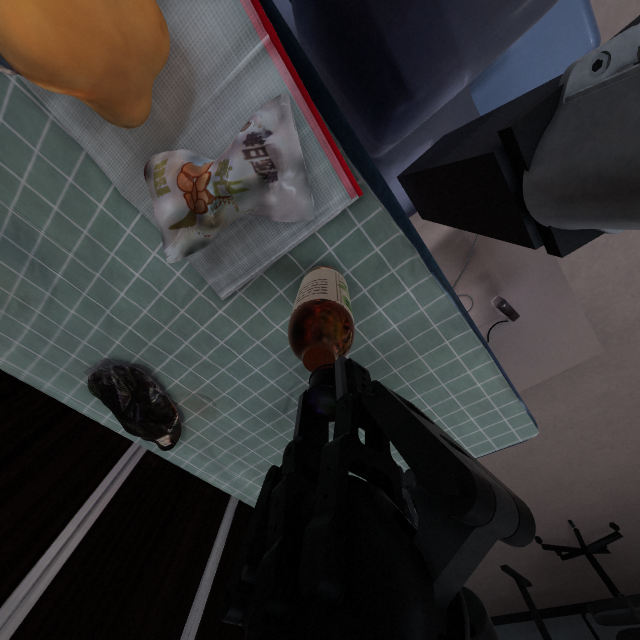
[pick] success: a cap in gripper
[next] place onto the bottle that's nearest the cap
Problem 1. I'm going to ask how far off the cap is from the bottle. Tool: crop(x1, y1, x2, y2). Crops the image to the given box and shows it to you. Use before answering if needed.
crop(290, 330, 390, 430)
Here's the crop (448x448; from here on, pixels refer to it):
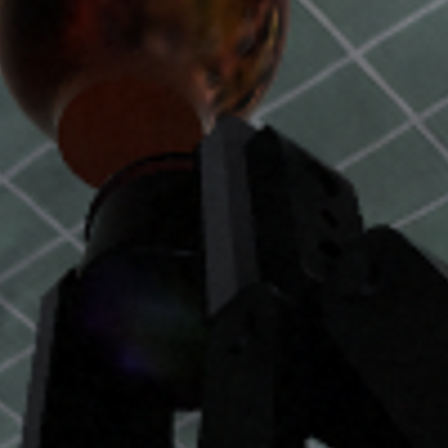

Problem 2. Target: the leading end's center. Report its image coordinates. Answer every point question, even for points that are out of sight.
(189, 241)

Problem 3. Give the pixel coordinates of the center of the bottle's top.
(130, 139)

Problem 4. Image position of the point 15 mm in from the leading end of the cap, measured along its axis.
(176, 305)

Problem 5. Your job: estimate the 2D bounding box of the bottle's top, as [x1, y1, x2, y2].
[56, 78, 205, 197]

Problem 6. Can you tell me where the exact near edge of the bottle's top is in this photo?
(131, 77)

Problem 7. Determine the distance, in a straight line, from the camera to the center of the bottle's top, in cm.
18.8 cm

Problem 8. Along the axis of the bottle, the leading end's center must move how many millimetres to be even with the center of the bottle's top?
22.7 mm

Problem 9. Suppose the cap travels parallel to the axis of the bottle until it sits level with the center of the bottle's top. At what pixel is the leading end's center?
(188, 150)

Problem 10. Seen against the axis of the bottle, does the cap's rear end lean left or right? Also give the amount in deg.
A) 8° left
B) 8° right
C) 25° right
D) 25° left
A

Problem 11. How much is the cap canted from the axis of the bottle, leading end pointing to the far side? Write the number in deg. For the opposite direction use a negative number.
6

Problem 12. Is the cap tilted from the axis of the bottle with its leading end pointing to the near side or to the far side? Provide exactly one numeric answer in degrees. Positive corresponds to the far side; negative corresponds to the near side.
6

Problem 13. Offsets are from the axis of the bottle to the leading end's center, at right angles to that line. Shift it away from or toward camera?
Toward

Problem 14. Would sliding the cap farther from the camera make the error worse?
Yes

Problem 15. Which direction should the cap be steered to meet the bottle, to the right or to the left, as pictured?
It should be steered to the left.

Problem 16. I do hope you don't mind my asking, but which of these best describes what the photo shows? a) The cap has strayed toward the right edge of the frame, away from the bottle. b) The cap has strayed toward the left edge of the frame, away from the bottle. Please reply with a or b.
a

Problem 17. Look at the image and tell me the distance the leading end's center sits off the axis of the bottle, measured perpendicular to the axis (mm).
10.6
